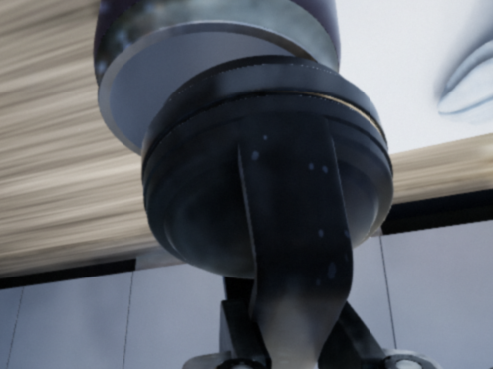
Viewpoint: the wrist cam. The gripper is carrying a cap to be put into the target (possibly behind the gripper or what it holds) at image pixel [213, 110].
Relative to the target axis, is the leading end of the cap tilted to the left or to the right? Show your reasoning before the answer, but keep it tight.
Leading end at [257, 135]
50 mm back along its center line: [276, 265]
If it were straight, that would be at [260, 272]
The difference has a component of 15.5 px to the right
At about 3.51 px/mm, that's 15.5 / 3.51 = 4.4 mm
Its rear end leans asin(4.4 / 50) = 5° that way, so its leading end points to the left
=> left
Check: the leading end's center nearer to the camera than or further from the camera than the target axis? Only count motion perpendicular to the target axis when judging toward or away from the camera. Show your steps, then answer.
Leading end at [257, 135], target at [213, 110]
Gap along the axis ≈ 5.7 mm
Pushed straight in, it lands at [257, 122]
Its miss has a component of 12.2 px further from the camera
Scale that way ≈ 1.88 px/mm
Offset = 12.2 / 1.88 = 6.5 mm
=> further
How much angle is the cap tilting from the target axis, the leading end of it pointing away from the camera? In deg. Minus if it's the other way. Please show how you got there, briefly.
Leading end at [257, 135]
50 mm back along its center line: [276, 265]
If it were straight, that would be at [260, 272]
The difference has a component of 6.4 px nearer to the camera
At about 1.49 px/mm, that's 6.4 / 1.49 = 4.3 mm
Its rear end leans asin(4.3 / 50) = 5° that way, so its leading end points further from the camera
=> +5
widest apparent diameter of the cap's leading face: 211 px
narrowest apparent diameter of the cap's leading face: 140 px
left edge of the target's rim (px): [109, 111]
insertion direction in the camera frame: [0.05, -0.84, 0.54]
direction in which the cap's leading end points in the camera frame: [-0.03, -0.79, 0.62]
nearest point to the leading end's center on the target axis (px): [213, 123]
